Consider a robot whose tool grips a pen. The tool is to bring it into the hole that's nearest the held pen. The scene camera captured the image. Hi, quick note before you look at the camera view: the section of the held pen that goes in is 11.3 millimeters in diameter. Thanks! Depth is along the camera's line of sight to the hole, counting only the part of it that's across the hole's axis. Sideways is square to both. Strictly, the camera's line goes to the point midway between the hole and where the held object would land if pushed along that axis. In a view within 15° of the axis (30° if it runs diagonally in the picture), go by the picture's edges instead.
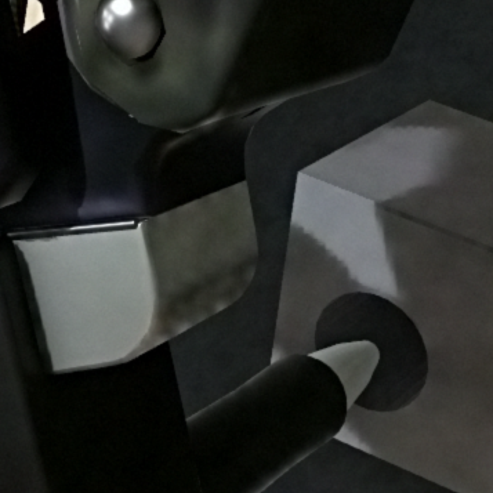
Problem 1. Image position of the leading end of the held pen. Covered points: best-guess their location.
[366, 353]

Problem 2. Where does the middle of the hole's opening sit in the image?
[370, 352]

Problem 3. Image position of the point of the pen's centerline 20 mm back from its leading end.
[296, 404]

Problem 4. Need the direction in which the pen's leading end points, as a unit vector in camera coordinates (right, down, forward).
[0.37, -0.33, 0.87]

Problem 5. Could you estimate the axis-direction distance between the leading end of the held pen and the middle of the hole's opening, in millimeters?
1

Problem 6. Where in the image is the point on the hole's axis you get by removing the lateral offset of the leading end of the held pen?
[366, 355]

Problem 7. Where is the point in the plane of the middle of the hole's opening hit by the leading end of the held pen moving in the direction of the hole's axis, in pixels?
[370, 350]

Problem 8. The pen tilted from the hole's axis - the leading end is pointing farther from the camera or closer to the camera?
Farther

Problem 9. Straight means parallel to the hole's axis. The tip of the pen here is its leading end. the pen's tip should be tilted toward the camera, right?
yes

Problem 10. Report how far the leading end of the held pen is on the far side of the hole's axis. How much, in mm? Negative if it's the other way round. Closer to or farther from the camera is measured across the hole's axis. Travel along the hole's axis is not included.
0

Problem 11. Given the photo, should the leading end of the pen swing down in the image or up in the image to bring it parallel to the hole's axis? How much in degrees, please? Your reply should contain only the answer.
1° up
